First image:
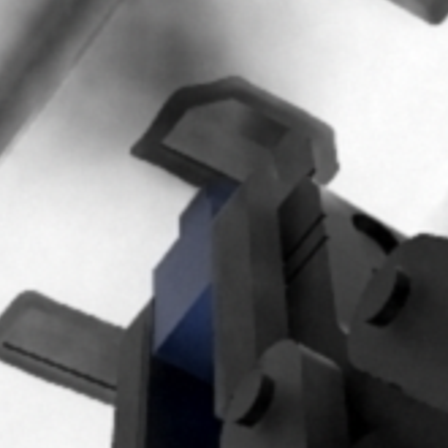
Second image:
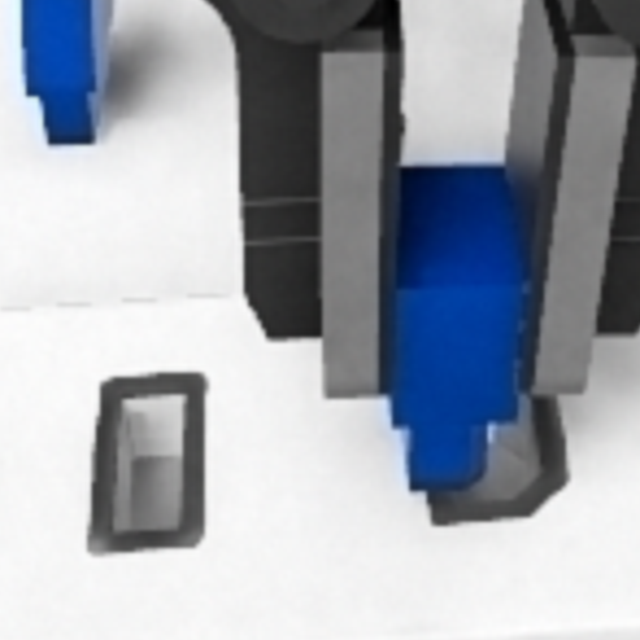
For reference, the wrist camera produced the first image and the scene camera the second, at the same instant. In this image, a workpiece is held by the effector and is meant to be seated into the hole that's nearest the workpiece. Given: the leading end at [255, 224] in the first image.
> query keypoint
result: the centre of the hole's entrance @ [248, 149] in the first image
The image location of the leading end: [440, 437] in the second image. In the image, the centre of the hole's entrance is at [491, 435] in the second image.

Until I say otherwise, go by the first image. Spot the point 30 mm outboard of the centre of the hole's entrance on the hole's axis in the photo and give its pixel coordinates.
[285, 319]
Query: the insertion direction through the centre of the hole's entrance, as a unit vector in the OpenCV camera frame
[-0.16, -0.62, 0.77]
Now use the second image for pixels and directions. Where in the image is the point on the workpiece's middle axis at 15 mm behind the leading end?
[446, 319]
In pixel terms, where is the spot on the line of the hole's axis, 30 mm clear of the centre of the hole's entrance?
[504, 224]
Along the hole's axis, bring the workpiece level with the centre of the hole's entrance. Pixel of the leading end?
[439, 469]
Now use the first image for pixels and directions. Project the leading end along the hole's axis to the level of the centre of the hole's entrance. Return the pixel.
[249, 197]
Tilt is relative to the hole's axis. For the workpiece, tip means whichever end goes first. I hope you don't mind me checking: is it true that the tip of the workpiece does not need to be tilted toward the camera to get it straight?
No
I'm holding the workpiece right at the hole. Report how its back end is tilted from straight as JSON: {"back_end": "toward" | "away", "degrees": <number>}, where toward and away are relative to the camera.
{"back_end": "toward", "degrees": 7}
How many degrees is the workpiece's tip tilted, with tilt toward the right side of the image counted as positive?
4°
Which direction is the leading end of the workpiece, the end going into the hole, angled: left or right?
right
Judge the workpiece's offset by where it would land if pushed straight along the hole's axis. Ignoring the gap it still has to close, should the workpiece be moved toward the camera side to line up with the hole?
Yes
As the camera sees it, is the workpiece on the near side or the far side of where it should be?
the far side
